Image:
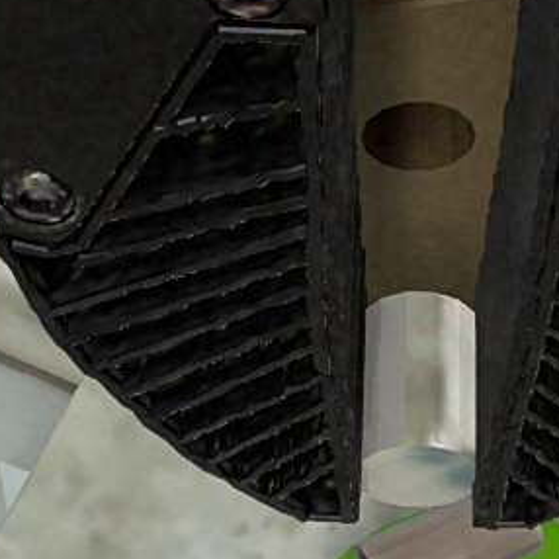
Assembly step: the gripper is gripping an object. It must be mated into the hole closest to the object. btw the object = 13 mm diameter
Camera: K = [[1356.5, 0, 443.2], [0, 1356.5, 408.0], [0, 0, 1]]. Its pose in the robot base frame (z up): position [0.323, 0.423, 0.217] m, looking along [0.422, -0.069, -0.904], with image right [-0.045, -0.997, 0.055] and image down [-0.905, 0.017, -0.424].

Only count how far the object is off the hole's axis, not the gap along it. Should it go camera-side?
No.
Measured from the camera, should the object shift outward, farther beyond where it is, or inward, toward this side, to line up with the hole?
Outward
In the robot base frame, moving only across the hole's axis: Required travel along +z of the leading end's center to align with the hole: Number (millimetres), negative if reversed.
-2
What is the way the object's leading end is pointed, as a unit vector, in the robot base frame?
[0.99, -0.05, -0.12]
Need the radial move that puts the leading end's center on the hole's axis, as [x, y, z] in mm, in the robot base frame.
[0.0, -0.6, -2.5]
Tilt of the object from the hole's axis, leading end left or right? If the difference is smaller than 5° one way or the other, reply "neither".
neither
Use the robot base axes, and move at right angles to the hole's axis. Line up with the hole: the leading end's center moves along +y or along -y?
-y
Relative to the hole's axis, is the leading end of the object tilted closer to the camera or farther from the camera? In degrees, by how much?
farther, 7°
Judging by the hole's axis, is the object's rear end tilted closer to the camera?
yes
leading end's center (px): [418, 324]
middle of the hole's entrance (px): [418, 137]
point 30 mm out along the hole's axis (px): [424, 364]
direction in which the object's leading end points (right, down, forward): [0.00, -0.85, 0.53]
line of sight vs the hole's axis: 54°
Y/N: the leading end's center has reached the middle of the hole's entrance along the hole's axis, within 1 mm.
no
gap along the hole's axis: 26 mm
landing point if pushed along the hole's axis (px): [413, 124]
